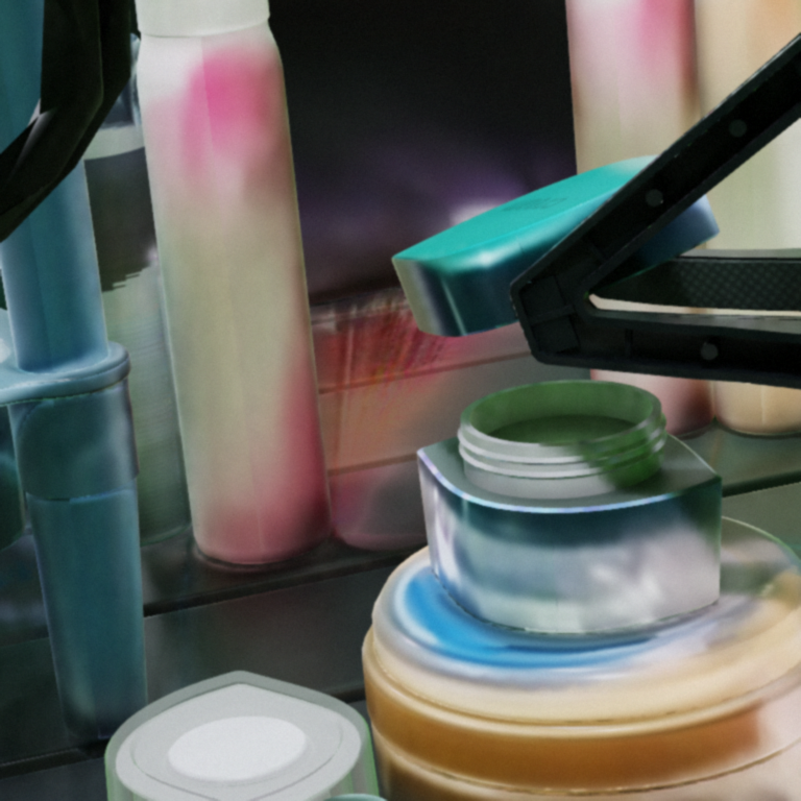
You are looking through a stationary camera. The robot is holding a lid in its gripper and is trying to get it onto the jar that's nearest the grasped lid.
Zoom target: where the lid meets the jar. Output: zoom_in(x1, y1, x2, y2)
zoom_in(371, 190, 801, 620)
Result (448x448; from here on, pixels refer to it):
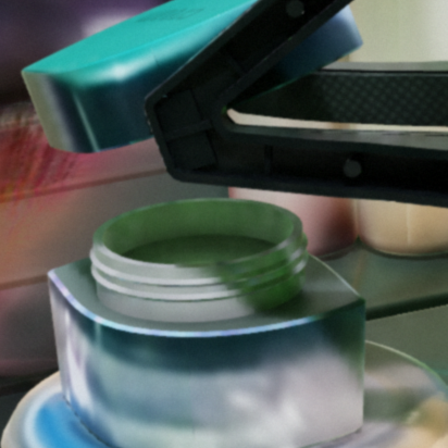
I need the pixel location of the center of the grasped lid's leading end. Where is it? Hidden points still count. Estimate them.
(202, 98)
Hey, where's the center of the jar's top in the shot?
(197, 231)
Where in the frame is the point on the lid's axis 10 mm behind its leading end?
(179, 43)
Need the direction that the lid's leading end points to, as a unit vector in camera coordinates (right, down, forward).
[0.38, 0.91, 0.15]
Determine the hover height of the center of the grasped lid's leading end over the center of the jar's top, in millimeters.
24.6
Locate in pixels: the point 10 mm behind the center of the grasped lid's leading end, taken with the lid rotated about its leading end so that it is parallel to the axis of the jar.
(198, 40)
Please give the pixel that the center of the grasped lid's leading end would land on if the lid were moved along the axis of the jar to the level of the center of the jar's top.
(211, 239)
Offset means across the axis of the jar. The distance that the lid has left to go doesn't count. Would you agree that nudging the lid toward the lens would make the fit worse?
Yes
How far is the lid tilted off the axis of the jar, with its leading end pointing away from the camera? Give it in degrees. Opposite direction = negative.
-8.6
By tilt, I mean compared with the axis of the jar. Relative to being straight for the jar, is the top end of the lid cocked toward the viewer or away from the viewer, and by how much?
Away from the viewer, 8.6°
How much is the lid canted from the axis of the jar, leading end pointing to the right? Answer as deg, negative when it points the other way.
+17.9
